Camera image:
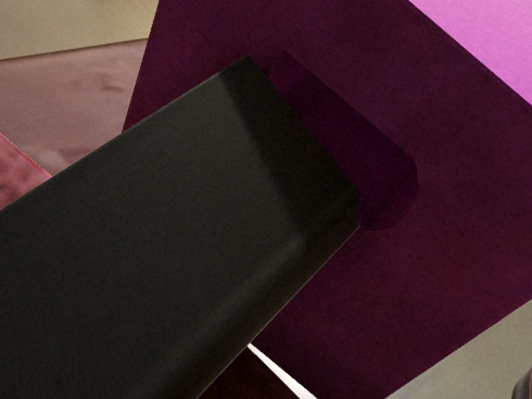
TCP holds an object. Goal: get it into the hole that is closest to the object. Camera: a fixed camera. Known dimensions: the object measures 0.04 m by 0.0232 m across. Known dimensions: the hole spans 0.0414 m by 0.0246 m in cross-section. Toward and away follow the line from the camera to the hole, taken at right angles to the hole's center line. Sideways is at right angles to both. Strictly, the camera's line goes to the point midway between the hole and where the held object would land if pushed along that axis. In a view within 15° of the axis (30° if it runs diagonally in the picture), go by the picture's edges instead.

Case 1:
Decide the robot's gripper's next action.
Swing the object's tail end 13° nearer to the camera, pivoting on its leading end. Roll it 15° anticlockwise, as seen from its tail end. Shift the object 0.5 cm toward the bottom of the picture and 0.2 cm nearer to the camera. Then push it straight in.
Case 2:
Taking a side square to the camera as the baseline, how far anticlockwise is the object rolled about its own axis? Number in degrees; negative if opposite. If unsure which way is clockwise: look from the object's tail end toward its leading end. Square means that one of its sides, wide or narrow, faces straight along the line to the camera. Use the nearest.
-2
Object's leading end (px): [291, 156]
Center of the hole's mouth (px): [335, 152]
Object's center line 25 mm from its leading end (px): [200, 232]
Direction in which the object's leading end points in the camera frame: [0.56, -0.59, 0.58]
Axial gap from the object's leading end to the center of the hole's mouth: 0.9 cm
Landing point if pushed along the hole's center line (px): [313, 137]
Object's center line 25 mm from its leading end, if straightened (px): [212, 223]
